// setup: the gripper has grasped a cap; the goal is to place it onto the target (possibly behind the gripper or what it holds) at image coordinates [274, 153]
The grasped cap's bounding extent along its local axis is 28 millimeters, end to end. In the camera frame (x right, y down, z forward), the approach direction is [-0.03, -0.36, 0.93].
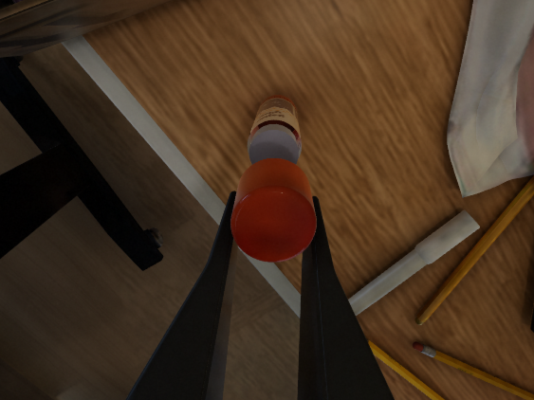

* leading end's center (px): [274, 192]
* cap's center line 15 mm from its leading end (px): [274, 209]
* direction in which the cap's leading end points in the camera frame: [-0.05, -0.37, 0.93]
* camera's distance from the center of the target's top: 17.2 cm
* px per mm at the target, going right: 2.3
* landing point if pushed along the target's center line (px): [274, 164]
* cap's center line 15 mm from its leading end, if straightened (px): [273, 209]
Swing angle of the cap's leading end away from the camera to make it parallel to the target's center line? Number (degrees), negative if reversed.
0
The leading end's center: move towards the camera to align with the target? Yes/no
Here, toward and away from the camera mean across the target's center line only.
yes
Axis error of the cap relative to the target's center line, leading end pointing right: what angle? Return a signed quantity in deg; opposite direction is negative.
-1
